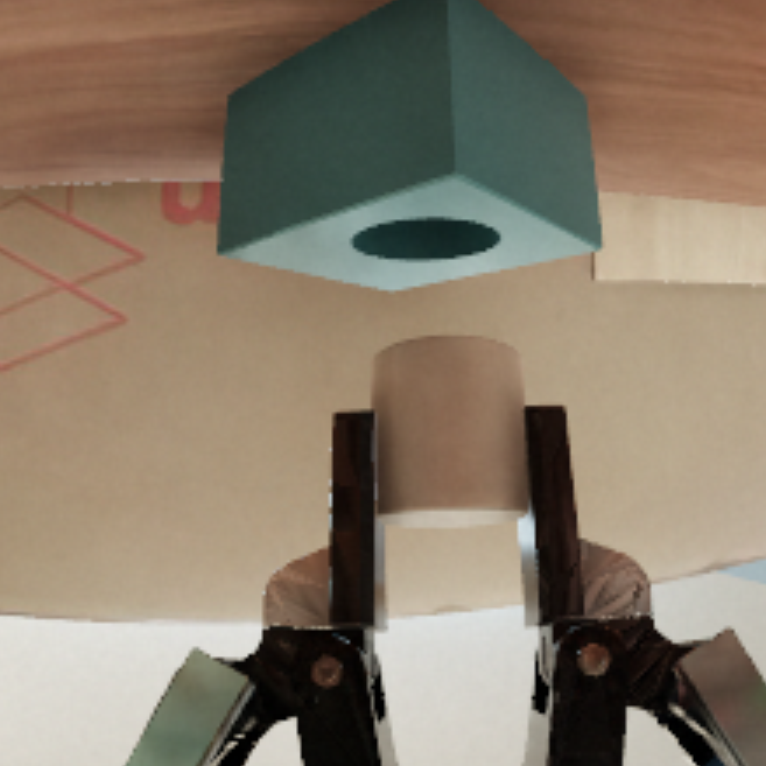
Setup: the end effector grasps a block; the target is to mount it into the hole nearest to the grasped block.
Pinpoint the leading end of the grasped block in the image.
(446, 363)
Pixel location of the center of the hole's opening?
(426, 241)
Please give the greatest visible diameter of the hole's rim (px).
150 px
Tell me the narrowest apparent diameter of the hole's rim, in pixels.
42 px
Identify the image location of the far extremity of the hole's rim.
(427, 260)
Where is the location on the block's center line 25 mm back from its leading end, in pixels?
(451, 494)
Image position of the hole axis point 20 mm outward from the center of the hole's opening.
(429, 339)
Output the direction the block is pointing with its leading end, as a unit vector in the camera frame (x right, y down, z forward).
[-0.03, -0.92, 0.40]
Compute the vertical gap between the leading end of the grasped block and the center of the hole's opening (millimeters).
25.1 mm
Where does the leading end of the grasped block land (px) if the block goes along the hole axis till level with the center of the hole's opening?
(441, 235)
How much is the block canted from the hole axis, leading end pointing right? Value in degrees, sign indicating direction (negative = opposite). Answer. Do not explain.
0.5
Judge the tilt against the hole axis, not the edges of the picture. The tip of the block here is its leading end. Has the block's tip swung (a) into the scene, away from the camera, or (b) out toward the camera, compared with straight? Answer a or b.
a
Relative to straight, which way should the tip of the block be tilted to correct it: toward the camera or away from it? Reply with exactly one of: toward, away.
toward
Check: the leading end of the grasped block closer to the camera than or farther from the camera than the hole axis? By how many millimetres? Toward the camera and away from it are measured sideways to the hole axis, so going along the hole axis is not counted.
Unclear from this view: somewhere between 14.0 mm closer and 2.0 mm closer. I'd look again from closer, or from another side.
